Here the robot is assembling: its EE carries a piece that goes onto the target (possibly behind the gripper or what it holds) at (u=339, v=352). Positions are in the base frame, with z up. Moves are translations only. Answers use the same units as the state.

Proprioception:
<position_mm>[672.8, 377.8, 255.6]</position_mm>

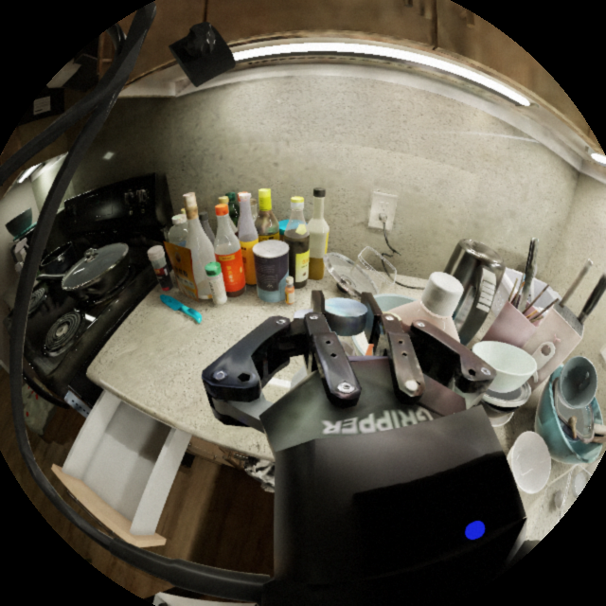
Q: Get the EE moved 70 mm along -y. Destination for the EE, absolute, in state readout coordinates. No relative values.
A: [672.8, 307.8, 255.6]
